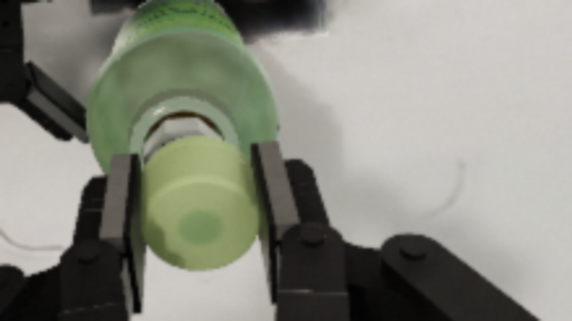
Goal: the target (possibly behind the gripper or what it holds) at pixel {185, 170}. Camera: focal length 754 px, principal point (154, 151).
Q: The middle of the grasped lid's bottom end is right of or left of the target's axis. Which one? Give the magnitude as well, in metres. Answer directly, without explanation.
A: right, 0.003 m
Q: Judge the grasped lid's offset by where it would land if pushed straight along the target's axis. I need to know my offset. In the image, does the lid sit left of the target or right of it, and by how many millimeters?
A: Right of it, 3 mm
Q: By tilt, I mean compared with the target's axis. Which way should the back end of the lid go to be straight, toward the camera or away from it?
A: Toward the camera, by 16°.
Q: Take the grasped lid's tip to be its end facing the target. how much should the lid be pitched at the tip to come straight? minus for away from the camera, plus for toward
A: -16°
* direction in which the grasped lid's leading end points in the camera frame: [0.01, -0.53, 0.85]
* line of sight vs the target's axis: 18 deg
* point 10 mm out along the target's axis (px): (185, 182)
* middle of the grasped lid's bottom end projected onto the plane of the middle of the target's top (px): (195, 168)
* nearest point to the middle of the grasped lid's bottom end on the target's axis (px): (185, 187)
